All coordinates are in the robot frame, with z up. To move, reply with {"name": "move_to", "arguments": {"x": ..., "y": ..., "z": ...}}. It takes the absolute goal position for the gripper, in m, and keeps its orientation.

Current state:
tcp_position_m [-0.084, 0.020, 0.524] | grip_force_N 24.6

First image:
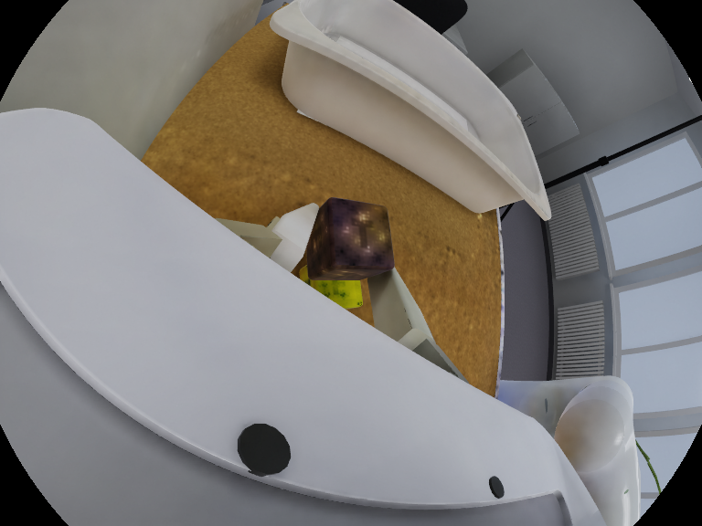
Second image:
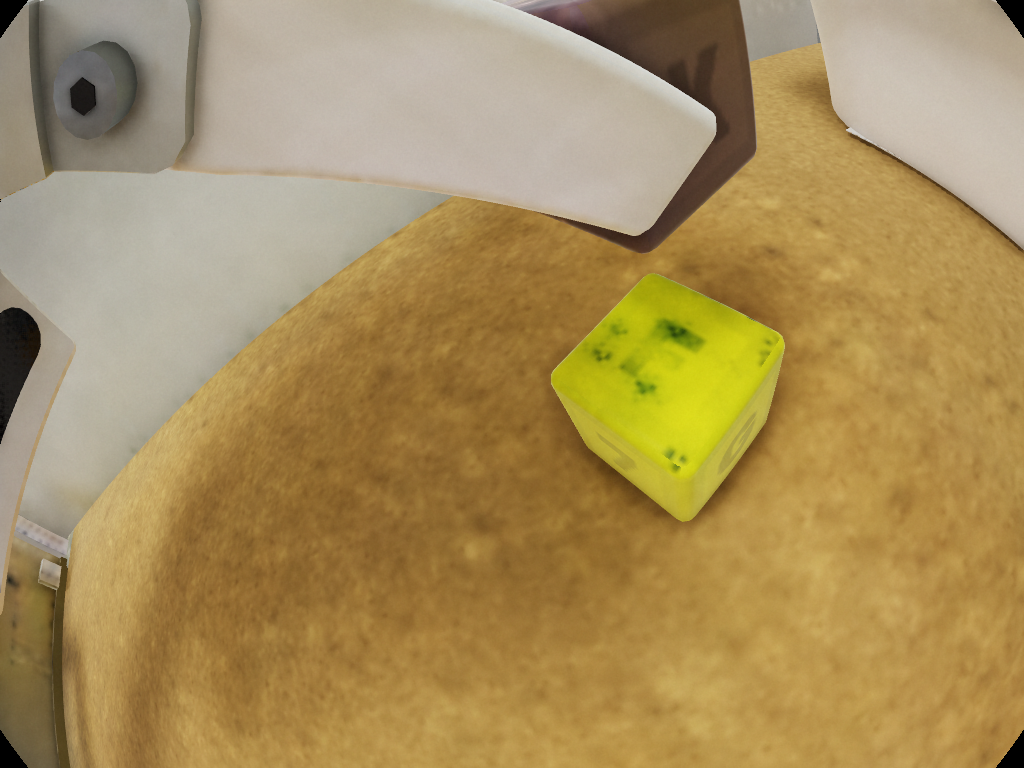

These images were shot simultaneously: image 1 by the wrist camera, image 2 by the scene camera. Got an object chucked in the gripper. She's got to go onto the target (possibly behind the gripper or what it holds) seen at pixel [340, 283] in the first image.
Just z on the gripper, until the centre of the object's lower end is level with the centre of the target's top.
{"name": "move_to", "arguments": {"x": -0.084, "y": 0.020, "z": 0.498}}
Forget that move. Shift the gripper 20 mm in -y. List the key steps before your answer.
Now at [-0.084, 0.020, 0.524]
Move by [0.000, -0.020, 0.000]
x: -0.084 + 0.000 = -0.084
y: 0.020 - 0.020 = 0.000
z: 0.524 + 0.000 = 0.524
So: {"name": "move_to", "arguments": {"x": -0.084, "y": 0.000, "z": 0.524}}
